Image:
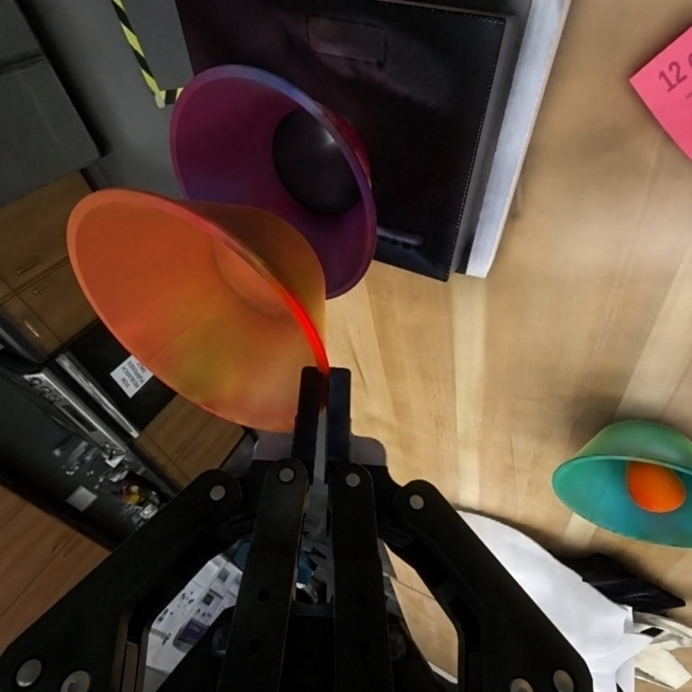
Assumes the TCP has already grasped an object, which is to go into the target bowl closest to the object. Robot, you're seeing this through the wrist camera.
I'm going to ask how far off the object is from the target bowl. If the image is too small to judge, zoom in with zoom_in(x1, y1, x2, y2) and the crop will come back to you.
zoom_in(100, 50, 530, 480)
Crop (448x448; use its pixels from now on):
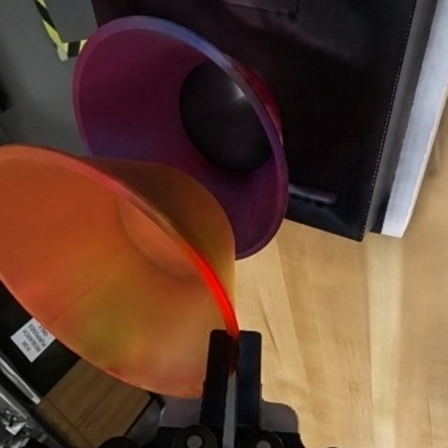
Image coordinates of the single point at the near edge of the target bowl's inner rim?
(242, 92)
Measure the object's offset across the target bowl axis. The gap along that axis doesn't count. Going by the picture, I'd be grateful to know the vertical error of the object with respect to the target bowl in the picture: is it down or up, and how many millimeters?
Down, 21.6 mm
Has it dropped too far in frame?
Yes
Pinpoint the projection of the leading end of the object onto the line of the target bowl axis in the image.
(146, 187)
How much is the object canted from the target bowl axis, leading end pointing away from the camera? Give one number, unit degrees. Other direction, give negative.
+5
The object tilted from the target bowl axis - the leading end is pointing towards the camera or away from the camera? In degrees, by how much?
Away, 5 degrees
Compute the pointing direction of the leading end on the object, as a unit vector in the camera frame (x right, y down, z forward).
[0.40, -0.66, 0.64]
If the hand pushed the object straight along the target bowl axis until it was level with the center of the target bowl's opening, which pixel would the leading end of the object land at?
(201, 200)
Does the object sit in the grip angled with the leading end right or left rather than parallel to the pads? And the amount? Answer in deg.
Right, 23 degrees
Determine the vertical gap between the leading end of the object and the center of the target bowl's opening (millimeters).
22.7 mm
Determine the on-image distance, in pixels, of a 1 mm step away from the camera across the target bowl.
1.4
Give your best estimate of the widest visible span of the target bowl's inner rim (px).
253 px
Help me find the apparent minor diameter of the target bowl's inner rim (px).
160 px
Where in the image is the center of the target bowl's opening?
(174, 163)
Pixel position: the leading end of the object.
(176, 225)
